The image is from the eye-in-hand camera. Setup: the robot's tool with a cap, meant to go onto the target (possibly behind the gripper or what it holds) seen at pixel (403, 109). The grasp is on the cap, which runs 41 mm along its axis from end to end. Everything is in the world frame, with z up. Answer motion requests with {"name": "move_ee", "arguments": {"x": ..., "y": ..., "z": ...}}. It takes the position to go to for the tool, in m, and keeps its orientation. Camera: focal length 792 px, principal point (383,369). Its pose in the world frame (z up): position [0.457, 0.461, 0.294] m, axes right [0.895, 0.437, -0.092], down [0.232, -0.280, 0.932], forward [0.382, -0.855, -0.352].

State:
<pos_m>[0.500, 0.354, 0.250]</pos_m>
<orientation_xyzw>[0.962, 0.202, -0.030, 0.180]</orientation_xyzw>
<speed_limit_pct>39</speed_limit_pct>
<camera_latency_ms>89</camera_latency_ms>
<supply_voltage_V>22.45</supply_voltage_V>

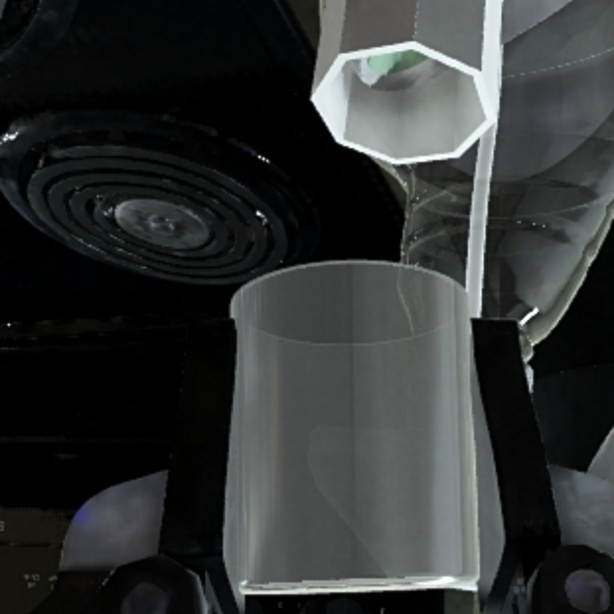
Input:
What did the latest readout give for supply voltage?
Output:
22.45 V

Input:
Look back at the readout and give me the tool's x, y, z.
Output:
[0.500, 0.354, 0.250]
